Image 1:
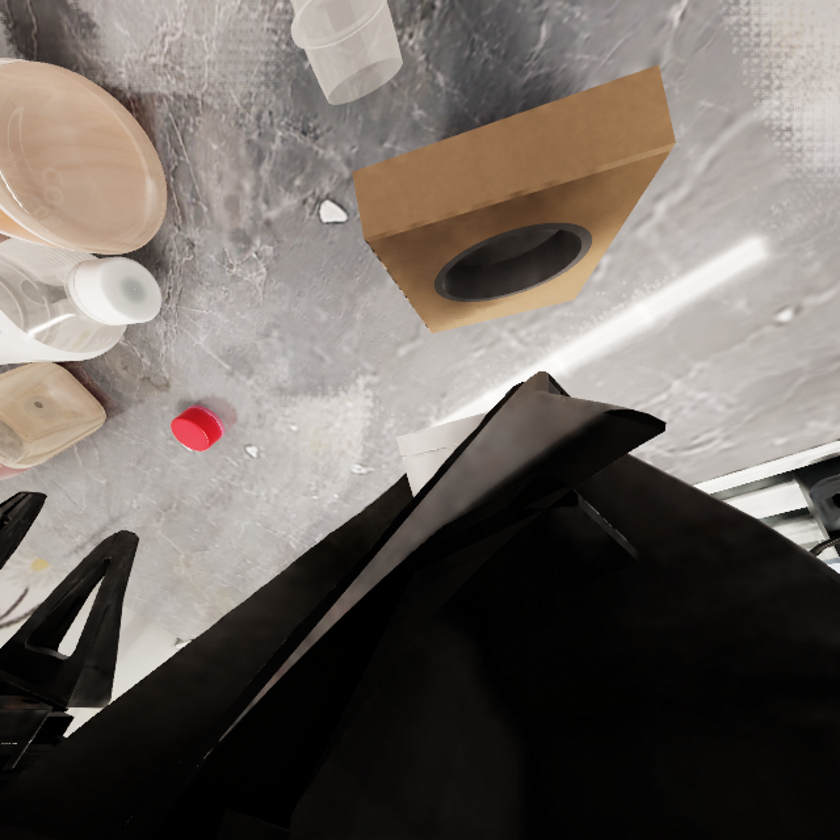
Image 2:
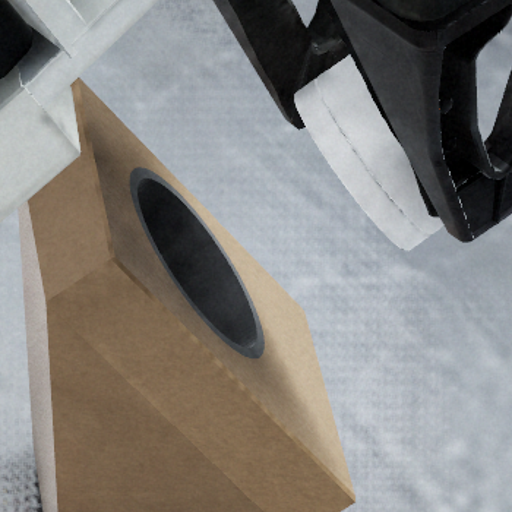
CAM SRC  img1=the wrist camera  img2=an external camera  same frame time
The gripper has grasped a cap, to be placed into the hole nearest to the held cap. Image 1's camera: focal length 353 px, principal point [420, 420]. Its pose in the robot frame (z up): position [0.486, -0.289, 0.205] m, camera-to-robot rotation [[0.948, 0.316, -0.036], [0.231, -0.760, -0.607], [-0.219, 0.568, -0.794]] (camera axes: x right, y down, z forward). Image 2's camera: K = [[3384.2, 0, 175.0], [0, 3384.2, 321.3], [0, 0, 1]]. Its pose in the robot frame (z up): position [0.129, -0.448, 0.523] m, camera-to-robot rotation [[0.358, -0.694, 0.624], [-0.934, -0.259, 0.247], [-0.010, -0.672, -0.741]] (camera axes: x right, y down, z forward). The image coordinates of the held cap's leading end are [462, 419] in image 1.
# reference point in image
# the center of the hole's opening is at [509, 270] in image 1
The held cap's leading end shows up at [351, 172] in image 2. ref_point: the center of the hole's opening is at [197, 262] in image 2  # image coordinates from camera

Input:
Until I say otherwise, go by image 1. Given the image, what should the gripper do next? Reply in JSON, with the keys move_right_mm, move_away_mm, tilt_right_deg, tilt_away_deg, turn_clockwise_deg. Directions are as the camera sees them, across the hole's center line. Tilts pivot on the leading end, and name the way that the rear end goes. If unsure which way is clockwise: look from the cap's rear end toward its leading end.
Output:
{"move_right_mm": 17.1, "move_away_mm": 10.8, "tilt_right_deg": -5, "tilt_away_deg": -1, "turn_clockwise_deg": 0}
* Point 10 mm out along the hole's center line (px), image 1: [516, 309]
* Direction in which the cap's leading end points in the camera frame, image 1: [-0.26, -0.96, 0.05]
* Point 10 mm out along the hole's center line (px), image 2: [245, 230]
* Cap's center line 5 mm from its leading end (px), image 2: [376, 154]
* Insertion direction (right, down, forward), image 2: [-0.80, 0.53, 0.28]
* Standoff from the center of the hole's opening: 34.9 mm
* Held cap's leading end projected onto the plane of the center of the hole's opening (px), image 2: [176, 289]
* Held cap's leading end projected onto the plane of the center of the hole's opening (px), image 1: [435, 271]
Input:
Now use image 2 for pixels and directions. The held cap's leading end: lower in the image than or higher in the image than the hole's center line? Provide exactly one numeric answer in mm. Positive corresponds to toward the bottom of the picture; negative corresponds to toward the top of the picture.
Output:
1.7
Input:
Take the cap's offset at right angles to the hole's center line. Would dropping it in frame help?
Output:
No
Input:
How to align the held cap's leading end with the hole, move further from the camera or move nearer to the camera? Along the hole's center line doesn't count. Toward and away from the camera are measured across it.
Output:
Further
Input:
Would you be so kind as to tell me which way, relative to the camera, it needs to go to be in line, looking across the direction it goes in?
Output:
Away from the camera
